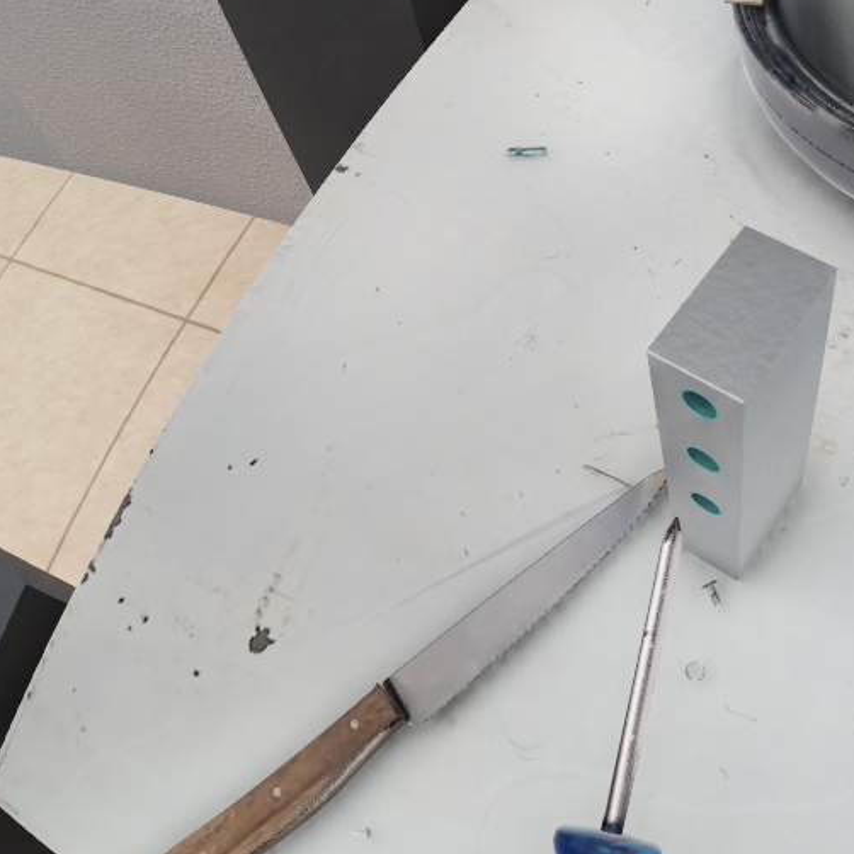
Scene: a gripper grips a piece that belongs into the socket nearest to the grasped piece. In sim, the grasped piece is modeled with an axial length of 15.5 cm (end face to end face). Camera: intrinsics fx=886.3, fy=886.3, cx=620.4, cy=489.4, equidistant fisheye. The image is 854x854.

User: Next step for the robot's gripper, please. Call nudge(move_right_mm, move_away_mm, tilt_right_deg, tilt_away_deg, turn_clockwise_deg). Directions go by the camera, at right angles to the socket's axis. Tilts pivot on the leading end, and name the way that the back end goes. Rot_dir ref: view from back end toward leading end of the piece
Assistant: nudge(-2.8, 0.2, -23, -1, 0)
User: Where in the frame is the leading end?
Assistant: (677, 517)
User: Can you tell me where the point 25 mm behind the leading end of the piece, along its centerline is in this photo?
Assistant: (654, 627)
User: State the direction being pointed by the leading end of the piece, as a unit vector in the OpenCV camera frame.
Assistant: [0.21, -0.94, 0.27]
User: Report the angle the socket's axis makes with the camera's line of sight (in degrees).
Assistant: 69
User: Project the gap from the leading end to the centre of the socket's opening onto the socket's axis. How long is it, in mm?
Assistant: 14.8 mm
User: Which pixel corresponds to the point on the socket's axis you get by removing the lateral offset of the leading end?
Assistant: (666, 510)
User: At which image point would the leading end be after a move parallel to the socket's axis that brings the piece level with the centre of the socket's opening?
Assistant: (713, 466)
